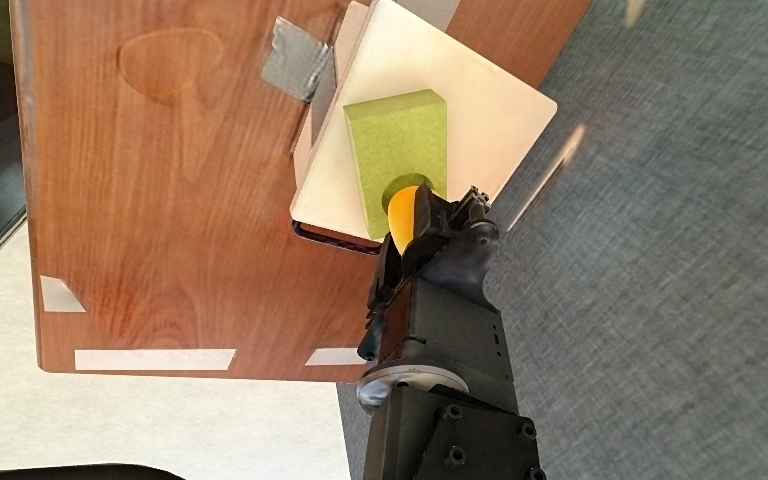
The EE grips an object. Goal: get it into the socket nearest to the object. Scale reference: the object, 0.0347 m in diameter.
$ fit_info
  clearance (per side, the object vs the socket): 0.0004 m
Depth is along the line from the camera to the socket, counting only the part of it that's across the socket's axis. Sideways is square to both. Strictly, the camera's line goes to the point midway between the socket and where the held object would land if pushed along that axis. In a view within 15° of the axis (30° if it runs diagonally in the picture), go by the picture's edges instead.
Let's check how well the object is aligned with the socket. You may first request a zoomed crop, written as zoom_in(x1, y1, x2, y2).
zoom_in(360, 150, 460, 250)
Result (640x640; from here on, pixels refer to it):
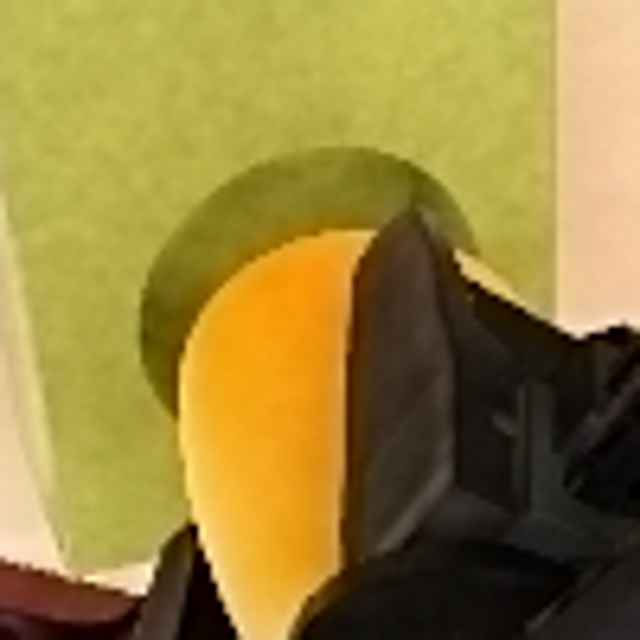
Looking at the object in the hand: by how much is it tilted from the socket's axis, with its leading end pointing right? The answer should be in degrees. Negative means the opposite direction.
16.7
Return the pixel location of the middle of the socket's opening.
[310, 308]
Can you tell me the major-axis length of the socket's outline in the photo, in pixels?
358
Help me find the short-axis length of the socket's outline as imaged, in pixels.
288
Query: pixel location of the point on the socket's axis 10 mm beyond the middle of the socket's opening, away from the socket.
[341, 361]
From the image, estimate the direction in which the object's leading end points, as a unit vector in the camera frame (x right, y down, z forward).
[0.08, -0.62, 0.78]
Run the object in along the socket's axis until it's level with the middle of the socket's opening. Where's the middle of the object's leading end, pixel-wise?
[316, 305]
